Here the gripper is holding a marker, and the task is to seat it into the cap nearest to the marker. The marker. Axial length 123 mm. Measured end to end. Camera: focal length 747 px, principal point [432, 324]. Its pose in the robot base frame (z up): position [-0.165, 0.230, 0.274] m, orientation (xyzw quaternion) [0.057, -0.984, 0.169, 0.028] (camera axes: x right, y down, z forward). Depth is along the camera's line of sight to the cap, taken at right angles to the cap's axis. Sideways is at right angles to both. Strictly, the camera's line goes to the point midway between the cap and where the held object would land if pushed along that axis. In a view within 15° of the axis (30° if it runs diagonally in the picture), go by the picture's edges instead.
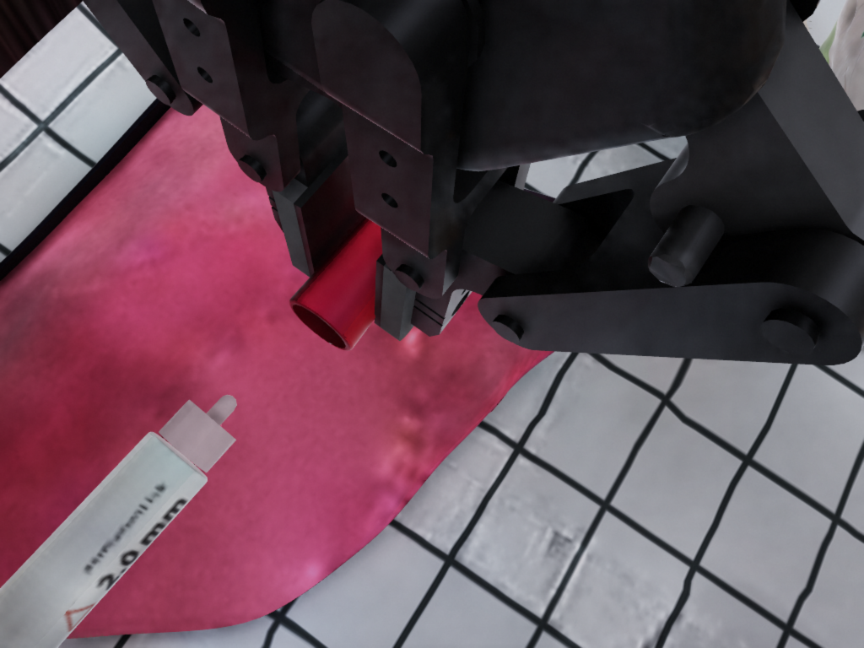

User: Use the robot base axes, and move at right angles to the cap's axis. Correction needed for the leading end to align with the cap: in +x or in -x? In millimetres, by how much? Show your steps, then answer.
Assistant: Move right ≈ 4.2 mm, along [-0.84, 0.47, -0.27]
Move away from the camera ≈ -5.5 mm, along [0.23, -0.14, -0.96]
x: 4.2 × -0.84 + -5.5 × 0.23 = -4.8 mm
=> -x, 4.8 mm
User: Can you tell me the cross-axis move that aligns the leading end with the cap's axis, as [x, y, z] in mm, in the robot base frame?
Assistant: [-4.8, 2.7, 4.2]
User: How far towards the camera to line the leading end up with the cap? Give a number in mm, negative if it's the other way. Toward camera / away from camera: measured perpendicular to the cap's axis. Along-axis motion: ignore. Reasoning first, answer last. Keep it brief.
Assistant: Leading end at [233, 397], cap at [319, 326]
Gap along the axis ≈ 21.4 mm
Pushed straight in, it lands at [300, 318]
Its miss has a component of 5.5 px away from the camera
Scale that way ≈ 1.0 px/mm
Offset = 5.5 / 1.0 = 5.5 mm
=> 5.5
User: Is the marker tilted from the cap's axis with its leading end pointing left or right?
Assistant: Right
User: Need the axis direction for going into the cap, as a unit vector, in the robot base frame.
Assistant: [-0.49, -0.87, 0.00]
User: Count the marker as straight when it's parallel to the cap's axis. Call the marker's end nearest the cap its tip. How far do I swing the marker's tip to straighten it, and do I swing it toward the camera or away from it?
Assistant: 2°, away from the camera
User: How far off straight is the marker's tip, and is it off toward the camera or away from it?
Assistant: 2°, toward the camera
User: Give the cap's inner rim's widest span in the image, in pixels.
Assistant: 67 px
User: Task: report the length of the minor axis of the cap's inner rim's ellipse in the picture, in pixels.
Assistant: 14 px
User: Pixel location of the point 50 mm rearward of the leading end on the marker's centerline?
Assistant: [45, 600]
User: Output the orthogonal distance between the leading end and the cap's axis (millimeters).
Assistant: 6.9 mm
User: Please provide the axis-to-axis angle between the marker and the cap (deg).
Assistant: 3°
